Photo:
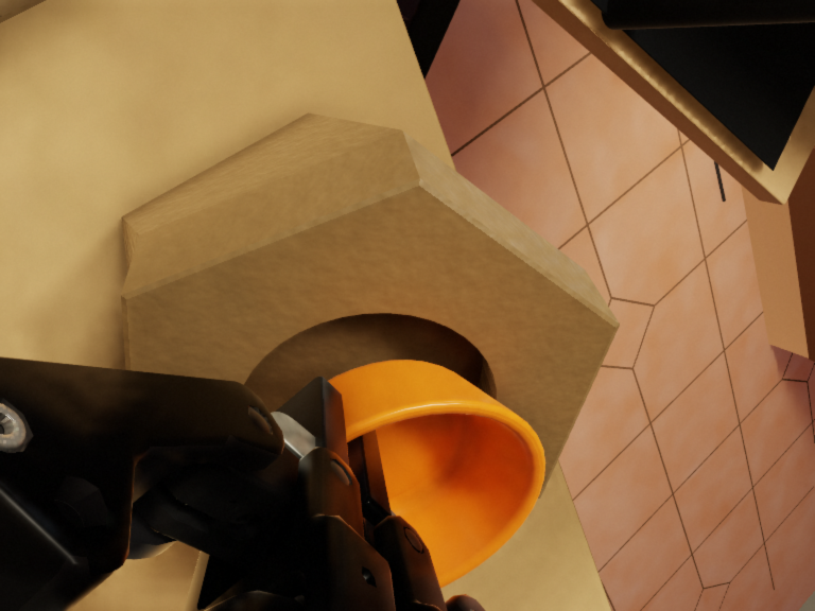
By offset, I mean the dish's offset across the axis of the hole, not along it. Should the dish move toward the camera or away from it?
toward
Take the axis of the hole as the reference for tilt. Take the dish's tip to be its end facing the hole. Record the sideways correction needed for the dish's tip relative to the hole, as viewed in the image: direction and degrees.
Right, 10°
